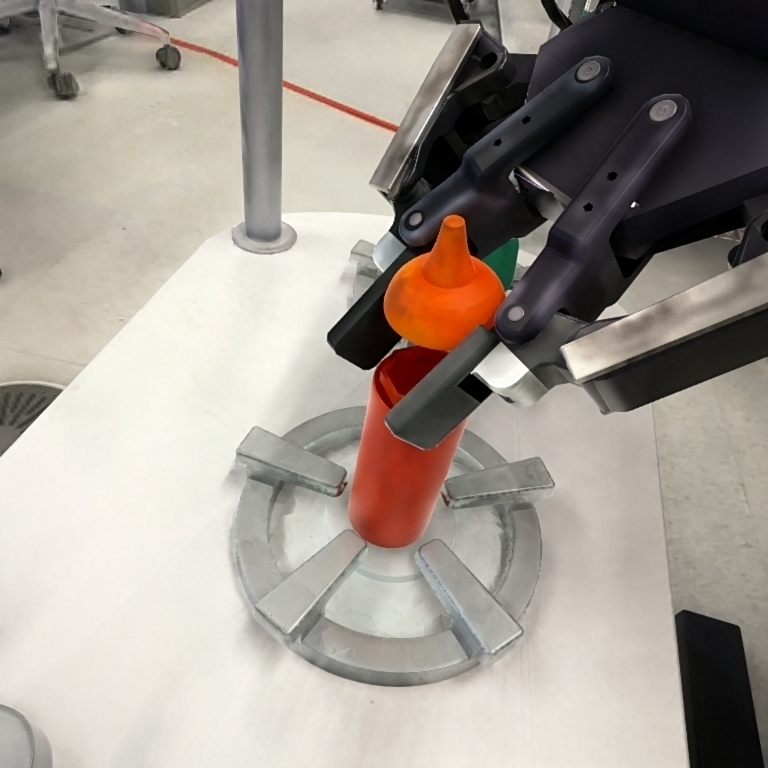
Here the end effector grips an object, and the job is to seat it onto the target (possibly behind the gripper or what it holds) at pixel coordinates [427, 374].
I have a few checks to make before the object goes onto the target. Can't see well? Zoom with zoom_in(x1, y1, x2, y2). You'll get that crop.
zoom_in(280, 170, 600, 490)
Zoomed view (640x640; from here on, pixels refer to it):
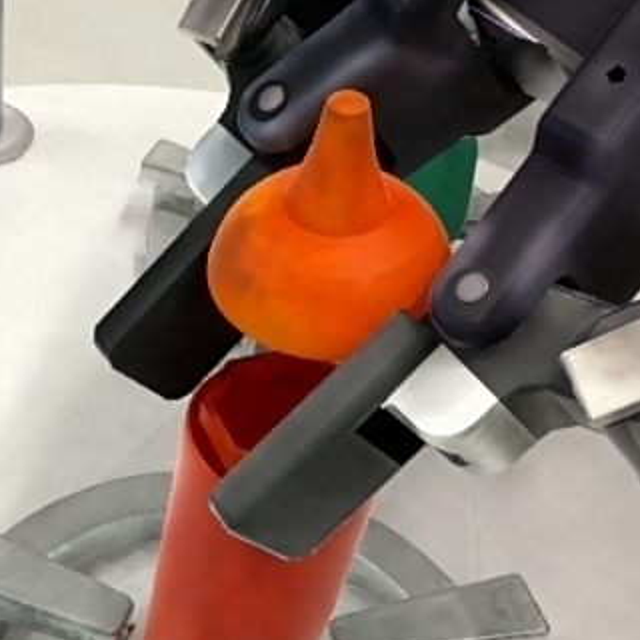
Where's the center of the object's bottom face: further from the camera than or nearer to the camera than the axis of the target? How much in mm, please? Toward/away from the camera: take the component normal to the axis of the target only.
Nearer, 2 mm
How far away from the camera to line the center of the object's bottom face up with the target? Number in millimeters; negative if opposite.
+2
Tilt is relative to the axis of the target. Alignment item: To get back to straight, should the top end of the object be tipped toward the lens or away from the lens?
The top end should be tipped 5° away from the lens.
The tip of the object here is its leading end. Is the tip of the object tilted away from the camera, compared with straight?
Yes
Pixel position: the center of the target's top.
(294, 408)
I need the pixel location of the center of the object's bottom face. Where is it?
(330, 274)
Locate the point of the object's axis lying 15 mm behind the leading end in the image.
(336, 188)
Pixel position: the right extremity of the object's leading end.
(455, 289)
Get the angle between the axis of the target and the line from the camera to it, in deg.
47°
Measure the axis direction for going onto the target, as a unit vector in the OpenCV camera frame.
[-0.11, 0.71, 0.70]
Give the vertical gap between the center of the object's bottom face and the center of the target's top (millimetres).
28 mm
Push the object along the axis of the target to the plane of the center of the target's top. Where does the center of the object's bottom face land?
(299, 416)
